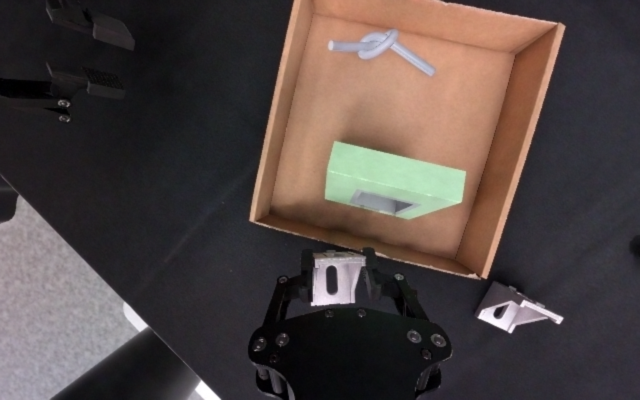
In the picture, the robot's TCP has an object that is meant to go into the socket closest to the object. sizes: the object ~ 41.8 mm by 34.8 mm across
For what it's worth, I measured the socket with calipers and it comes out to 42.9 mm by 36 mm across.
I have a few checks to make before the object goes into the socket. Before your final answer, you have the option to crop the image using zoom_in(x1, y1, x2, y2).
zoom_in(250, 160, 440, 350)
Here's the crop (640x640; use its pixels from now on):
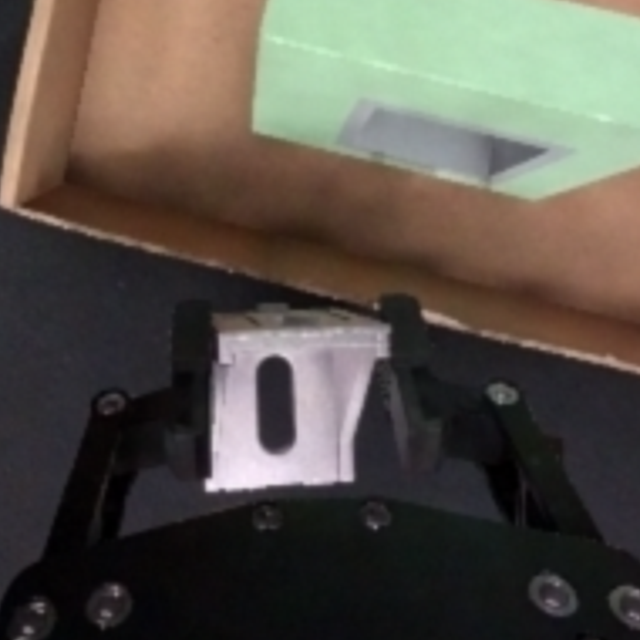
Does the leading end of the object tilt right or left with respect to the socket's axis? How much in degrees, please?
15° left
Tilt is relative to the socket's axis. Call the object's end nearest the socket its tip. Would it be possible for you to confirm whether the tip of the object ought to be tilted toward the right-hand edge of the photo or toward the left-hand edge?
It ought to be tilted toward the right-hand edge.
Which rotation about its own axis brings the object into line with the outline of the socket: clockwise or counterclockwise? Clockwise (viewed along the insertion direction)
Counterclockwise
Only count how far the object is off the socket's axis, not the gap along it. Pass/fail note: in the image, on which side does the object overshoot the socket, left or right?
Left
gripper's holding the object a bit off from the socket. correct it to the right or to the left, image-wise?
to the right
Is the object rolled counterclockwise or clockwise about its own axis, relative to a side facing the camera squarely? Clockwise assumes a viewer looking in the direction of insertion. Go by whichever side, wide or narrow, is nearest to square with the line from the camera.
Clockwise
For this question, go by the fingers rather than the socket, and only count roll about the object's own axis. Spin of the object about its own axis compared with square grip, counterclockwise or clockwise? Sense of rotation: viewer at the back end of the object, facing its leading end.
Clockwise
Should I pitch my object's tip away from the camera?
Yes.
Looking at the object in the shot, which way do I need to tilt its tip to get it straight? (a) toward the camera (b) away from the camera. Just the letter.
b
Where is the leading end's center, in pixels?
[285, 308]
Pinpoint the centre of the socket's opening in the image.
[438, 147]
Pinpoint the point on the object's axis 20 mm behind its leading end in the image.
[288, 402]
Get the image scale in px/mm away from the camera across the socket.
1.0
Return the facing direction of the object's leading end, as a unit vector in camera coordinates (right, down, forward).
[-0.03, -0.99, 0.12]
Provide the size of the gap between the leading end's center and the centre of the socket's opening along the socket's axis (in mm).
43
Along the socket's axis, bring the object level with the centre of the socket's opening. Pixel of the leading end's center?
[328, 122]
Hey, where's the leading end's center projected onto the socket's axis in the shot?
[398, 337]
